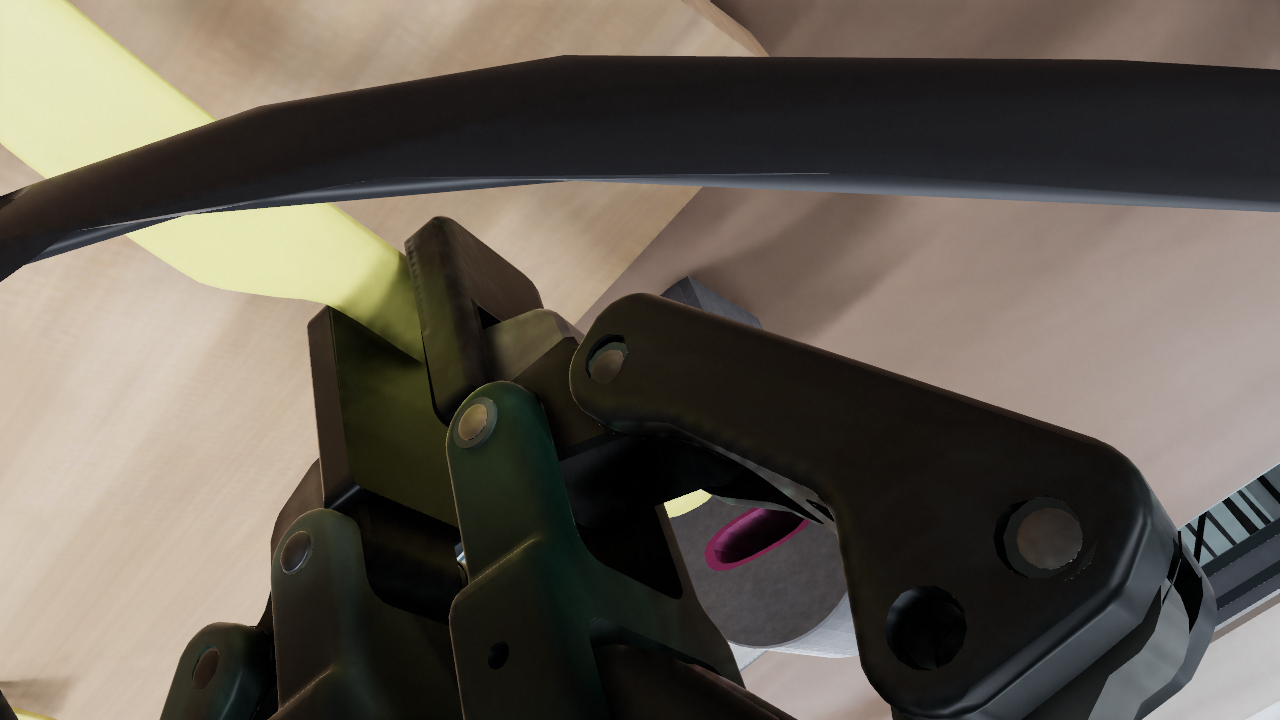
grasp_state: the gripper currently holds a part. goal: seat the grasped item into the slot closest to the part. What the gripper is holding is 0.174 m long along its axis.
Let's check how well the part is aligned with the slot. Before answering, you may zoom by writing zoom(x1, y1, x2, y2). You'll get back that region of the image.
zoom(600, 390, 840, 630)
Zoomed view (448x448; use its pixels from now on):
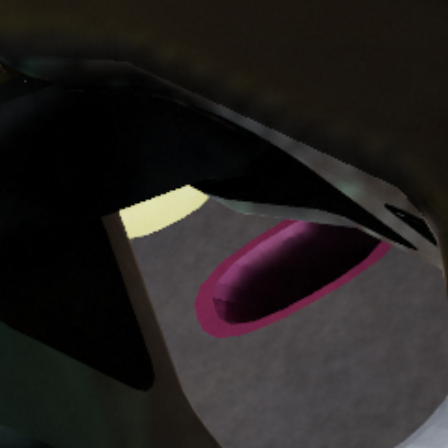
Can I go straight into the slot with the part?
Not yet. Tilt the part's rear end 11° down in the image, pivoting on its leading end. Move the part 0.0013 m down in the image and 0.0033 m toward the camera. Then push it straight in.
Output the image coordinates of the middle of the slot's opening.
(298, 260)
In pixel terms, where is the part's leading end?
(174, 212)
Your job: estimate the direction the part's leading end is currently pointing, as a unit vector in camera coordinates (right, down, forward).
[0.55, 0.46, 0.70]
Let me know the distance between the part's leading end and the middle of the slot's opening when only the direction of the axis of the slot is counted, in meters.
0.0222 m
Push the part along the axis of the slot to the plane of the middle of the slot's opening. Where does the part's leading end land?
(278, 243)
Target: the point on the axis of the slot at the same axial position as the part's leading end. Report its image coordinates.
(195, 230)
